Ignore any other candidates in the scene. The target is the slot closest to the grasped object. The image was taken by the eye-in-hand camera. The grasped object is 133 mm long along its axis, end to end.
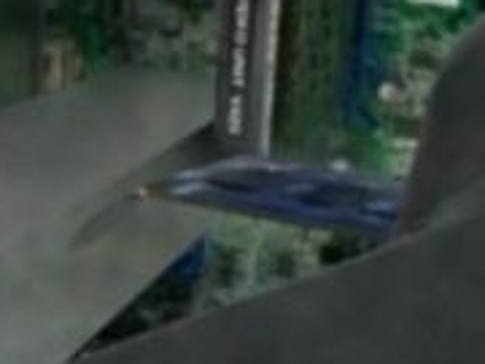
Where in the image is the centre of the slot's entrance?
(108, 219)
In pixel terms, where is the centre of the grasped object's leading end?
(196, 172)
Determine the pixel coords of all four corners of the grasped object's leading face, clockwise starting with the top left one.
(139, 186), (244, 153), (244, 160), (139, 195)
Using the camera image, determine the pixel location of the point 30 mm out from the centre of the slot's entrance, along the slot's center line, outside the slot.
(289, 243)
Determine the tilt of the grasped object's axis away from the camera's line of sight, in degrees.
58°
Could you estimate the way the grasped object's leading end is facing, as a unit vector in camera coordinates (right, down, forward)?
[-0.93, -0.16, 0.34]
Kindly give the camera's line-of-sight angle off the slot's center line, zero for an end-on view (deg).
70°
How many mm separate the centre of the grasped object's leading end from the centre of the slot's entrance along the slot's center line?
13.1 mm
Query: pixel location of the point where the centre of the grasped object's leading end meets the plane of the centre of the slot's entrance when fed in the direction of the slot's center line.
(117, 162)
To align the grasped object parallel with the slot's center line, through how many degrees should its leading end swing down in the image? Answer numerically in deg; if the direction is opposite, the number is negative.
3
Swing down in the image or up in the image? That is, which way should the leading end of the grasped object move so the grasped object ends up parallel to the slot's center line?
Down
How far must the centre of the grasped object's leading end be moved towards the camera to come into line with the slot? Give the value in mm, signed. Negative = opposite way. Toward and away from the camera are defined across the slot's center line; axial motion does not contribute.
0.7
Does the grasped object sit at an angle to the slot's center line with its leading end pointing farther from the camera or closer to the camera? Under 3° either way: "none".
Farther
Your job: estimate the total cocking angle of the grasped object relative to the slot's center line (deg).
16°
